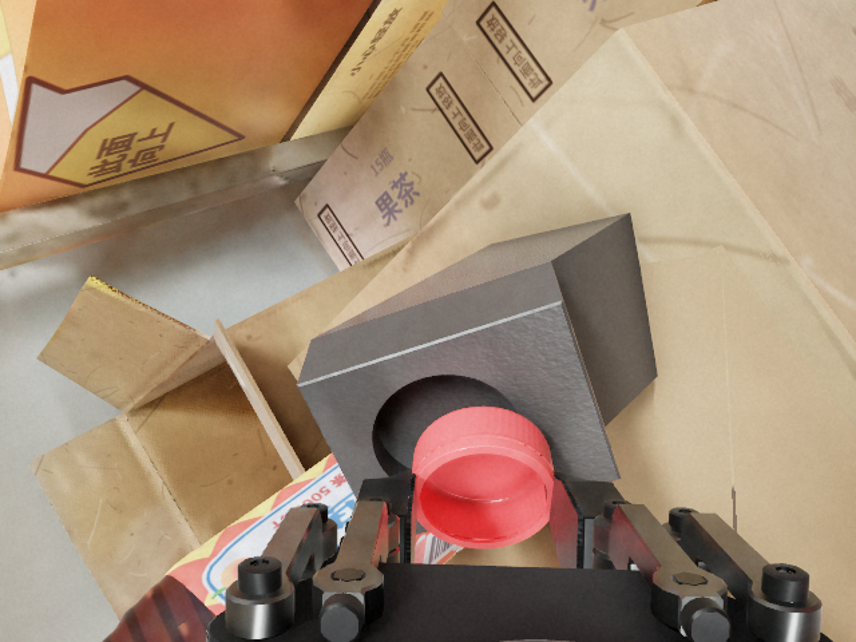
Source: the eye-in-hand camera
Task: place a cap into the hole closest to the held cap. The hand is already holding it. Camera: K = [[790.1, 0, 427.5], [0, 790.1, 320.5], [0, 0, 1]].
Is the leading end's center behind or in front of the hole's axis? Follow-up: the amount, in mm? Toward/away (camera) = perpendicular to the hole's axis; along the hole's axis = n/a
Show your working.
Leading end at [481, 454], hole at [447, 439]
Gap along the axis ≈ 3.7 mm
Pushed straight in, it lands at [481, 446]
Its miss has a component of 7.9 px away from the viewer
Scale that way ≈ 2.81 px/mm
Offset = 7.9 / 2.81 = 2.8 mm
Answer: Behind, 2.8 mm
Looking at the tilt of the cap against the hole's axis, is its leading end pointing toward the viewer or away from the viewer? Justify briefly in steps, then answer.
If it were straight, the cap would be seen about 37° from end-on
It's seen about 44° from end-on
Its back end leans 44 - 37 = 7° away from the viewer, so its leading end points toward the viewer
Answer: Toward
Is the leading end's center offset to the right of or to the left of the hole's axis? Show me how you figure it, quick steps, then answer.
Leading end at [481, 454], hole at [447, 439]
Gap along the axis ≈ 3.7 mm
Pushed straight in, it lands at [481, 446]
Its miss has a component of 33.0 px to the right
Scale that way ≈ 3.43 px/mm
Offset = 33.0 / 3.43 = 9.6 mm
Answer: Right
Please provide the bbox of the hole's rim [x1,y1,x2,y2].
[372, 374, 523, 499]
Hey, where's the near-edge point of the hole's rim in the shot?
[444, 374]
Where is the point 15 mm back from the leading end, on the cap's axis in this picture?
[483, 492]
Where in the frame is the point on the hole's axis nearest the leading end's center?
[447, 447]
